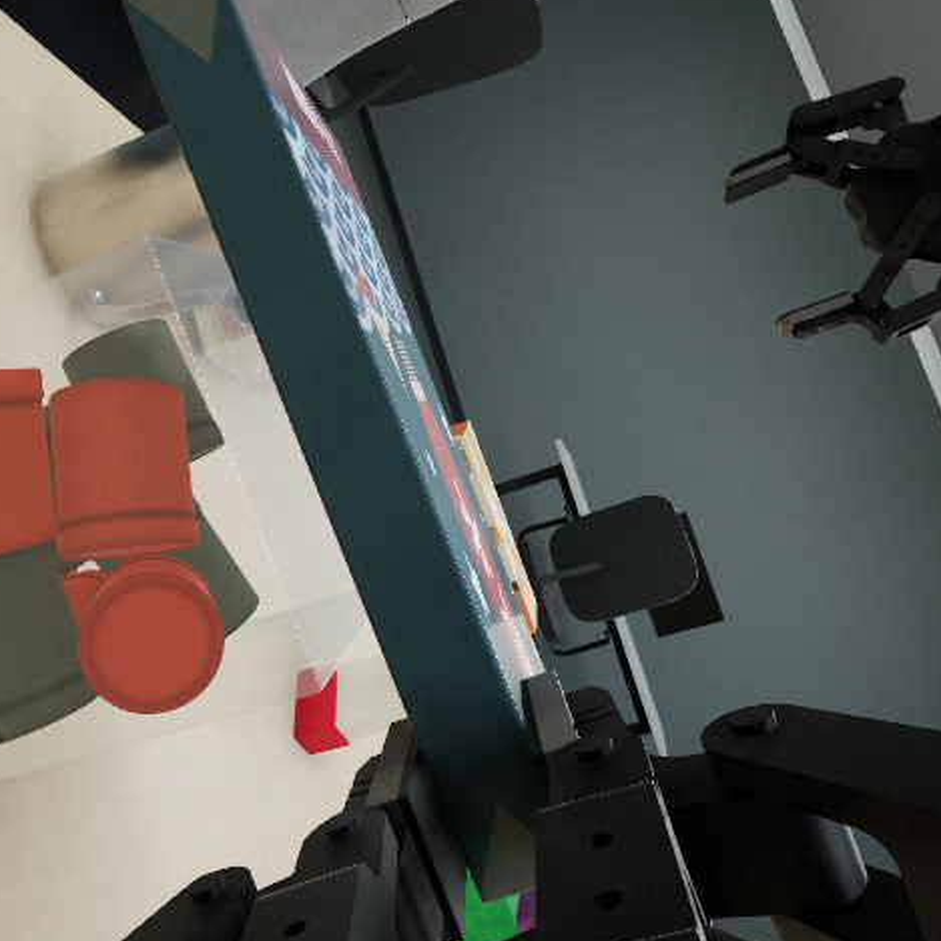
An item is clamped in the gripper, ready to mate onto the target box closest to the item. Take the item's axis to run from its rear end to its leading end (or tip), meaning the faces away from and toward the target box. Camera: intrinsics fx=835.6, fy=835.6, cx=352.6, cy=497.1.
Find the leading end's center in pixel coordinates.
(357, 445)
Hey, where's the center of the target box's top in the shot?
(305, 441)
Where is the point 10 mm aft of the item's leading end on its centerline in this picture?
(402, 428)
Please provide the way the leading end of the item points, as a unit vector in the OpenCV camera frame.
[-0.91, 0.35, 0.20]
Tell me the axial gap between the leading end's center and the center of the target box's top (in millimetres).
11
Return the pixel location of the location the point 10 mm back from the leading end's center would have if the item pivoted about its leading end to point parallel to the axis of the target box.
(402, 429)
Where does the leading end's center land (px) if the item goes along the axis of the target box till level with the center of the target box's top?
(308, 463)
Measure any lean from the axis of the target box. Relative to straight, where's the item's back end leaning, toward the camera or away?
It's leaning away from the camera.
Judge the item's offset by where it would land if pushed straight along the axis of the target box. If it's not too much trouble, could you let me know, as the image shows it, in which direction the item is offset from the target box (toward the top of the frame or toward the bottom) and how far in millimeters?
Toward the bottom of the frame, 5 mm
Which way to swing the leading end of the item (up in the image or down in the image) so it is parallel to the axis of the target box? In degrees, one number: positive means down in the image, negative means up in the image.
-2
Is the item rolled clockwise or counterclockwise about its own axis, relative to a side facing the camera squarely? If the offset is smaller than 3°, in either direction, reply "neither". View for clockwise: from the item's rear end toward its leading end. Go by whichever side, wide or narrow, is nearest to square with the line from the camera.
neither
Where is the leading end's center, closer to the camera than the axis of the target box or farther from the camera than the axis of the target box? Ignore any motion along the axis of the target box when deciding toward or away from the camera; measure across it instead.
Closer
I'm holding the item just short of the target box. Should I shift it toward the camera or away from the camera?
I should shift it away from the camera.
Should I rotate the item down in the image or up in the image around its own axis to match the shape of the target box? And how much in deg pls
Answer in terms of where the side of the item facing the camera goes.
2° down
